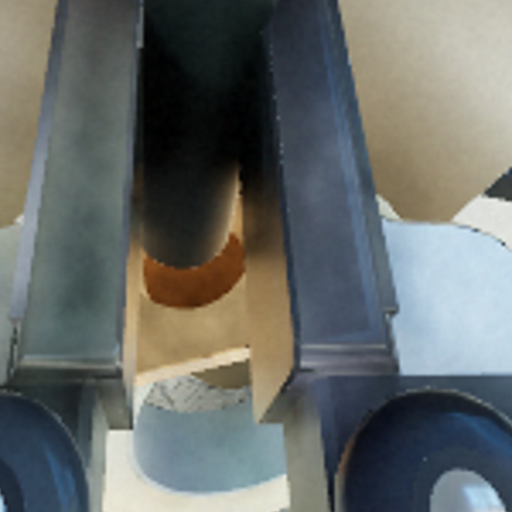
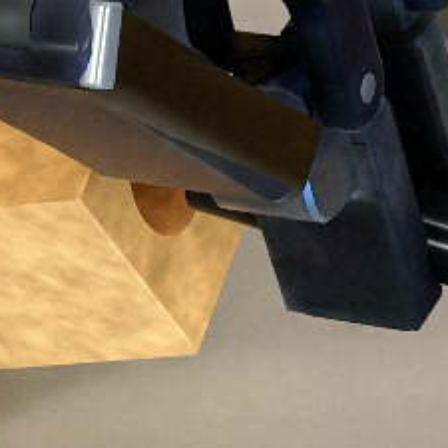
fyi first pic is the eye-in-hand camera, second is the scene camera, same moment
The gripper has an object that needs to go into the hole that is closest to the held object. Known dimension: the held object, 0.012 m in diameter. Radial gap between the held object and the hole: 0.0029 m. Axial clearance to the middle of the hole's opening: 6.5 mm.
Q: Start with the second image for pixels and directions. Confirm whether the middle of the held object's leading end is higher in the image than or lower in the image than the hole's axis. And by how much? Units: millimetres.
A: 0 mm
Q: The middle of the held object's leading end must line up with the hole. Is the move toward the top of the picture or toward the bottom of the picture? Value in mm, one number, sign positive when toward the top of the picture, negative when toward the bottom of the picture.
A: 0
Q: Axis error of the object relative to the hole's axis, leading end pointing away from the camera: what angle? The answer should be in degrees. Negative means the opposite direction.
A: -6
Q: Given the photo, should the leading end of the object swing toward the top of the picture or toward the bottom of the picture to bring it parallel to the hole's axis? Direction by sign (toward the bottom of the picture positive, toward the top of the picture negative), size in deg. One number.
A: +20
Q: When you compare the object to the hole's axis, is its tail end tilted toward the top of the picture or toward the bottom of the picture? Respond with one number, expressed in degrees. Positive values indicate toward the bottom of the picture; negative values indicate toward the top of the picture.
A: +20
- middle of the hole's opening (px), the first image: (185, 233)
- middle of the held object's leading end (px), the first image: (182, 223)
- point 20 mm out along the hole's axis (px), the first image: (175, 197)
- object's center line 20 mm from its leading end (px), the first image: (194, 120)
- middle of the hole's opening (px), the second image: (164, 172)
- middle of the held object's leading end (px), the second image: (204, 168)
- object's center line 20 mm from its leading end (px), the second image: (331, 205)
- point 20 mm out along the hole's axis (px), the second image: (285, 160)
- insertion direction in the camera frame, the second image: [-0.84, 0.06, 0.54]
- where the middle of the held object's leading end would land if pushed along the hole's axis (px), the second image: (165, 172)
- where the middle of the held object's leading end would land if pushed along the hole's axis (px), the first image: (184, 233)
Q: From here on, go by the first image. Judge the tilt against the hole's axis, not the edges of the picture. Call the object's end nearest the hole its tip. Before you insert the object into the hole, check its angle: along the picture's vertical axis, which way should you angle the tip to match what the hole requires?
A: Up
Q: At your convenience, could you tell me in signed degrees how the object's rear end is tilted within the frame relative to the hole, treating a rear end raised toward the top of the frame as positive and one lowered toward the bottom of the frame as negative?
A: +20°
